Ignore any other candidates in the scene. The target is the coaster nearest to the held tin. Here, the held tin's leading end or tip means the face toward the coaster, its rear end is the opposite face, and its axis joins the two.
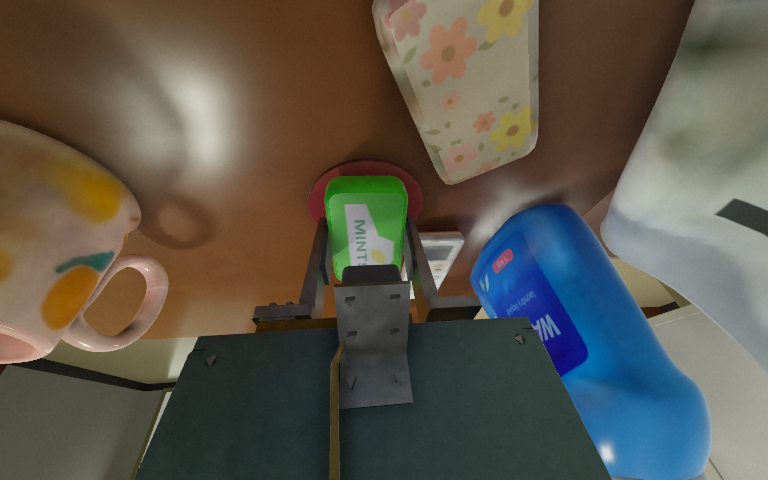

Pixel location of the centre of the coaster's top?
[367, 209]

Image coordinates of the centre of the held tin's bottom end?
[366, 226]

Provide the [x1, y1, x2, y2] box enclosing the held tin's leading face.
[326, 174, 404, 265]

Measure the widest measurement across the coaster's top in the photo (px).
116 px

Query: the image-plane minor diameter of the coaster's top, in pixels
81 px

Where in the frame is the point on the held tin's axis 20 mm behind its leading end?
[367, 243]

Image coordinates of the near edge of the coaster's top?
[363, 160]

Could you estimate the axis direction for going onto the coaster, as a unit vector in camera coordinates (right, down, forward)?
[-0.10, -0.80, 0.59]

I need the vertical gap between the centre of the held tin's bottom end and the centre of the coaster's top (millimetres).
17.8 mm

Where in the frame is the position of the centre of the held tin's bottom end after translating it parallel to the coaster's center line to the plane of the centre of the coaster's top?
[365, 209]

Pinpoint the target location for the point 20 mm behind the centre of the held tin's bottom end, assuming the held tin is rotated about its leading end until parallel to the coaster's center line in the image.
[368, 247]

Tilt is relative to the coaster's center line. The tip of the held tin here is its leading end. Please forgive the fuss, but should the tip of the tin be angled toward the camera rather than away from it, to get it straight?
Yes

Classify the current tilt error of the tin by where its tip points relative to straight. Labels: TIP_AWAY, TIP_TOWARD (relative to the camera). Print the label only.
TIP_AWAY

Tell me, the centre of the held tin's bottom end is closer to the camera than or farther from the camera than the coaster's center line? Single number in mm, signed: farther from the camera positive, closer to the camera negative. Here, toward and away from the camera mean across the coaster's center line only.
-0.3

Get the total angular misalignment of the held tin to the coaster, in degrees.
14°
